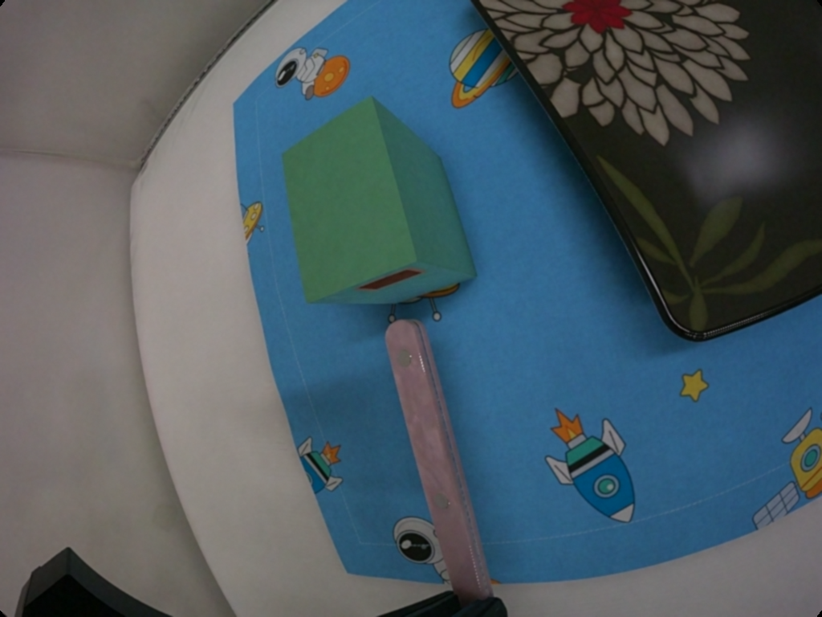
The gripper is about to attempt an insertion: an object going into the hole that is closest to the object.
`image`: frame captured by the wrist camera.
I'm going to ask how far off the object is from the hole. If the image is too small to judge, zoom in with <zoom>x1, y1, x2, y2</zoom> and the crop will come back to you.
<zoom>300, 250, 500, 450</zoom>
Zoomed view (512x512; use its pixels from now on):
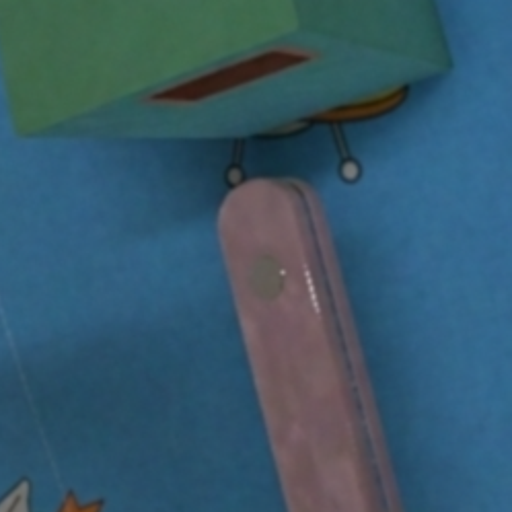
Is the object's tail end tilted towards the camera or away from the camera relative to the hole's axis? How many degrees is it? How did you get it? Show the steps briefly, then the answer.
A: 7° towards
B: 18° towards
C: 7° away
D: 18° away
If it were straight, the object would be seen about 85° from end-on
It's seen about 78° from end-on
Its tail end leans 85 - 78 = 7° towards the camera, so its leading end points away from the camera
Answer: A
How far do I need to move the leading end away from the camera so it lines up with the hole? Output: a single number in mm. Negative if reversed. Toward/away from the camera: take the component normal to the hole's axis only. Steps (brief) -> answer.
Leading end at (259, 181), hole at (230, 77)
Gap along the axis ≈ 12.3 mm
Pushed straight in, it lands at (235, 85)
Its miss has a component of 9.0 px away from the camera
Scale that way ≈ 1.62 px/mm
Offset = 9.0 / 1.62 = 5.6 mm
Answer: -5.6
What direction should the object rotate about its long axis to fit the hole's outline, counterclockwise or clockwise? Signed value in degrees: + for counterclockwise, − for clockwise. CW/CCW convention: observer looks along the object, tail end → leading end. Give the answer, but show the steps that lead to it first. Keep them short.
Across its leading end, its midline runs from (235, 192) to (286, 169)
Matched to the hole, that would run from (230, 192) to (290, 169)
So it's rolled about 13° counterclockwise
Answer: -13
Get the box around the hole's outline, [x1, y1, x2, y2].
[145, 50, 314, 101]
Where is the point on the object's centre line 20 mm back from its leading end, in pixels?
(300, 340)
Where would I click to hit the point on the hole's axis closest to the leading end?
(255, 178)
